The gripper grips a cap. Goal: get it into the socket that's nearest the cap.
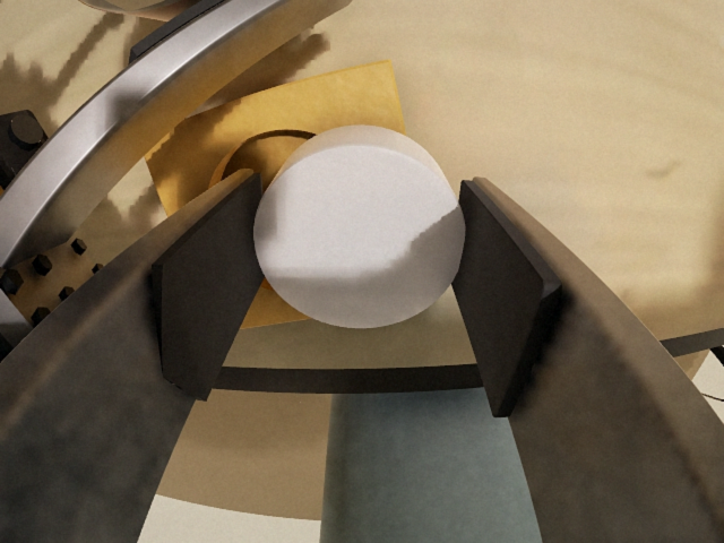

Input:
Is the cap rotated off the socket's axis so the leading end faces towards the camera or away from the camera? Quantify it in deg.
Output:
towards, 4°
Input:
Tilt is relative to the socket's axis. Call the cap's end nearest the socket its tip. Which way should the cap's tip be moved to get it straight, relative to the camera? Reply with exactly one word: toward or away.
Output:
away
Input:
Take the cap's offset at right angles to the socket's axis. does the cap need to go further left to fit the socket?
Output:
yes
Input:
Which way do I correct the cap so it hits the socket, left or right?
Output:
left
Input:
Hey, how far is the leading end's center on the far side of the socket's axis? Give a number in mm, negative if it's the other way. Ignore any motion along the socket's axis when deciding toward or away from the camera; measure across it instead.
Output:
-9.4
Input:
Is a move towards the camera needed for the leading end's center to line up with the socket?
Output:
no
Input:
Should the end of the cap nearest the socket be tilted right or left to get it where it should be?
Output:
right
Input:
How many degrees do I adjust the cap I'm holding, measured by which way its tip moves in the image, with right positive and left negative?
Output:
2°
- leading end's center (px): (360, 215)
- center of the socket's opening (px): (288, 219)
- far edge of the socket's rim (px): (271, 290)
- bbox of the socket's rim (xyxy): [206, 129, 379, 294]
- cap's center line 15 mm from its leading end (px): (359, 241)
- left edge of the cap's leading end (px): (272, 189)
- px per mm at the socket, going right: 3.3
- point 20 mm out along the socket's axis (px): (273, 249)
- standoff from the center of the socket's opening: 3.3 mm
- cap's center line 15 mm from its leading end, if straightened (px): (359, 237)
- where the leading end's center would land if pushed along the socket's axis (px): (360, 211)
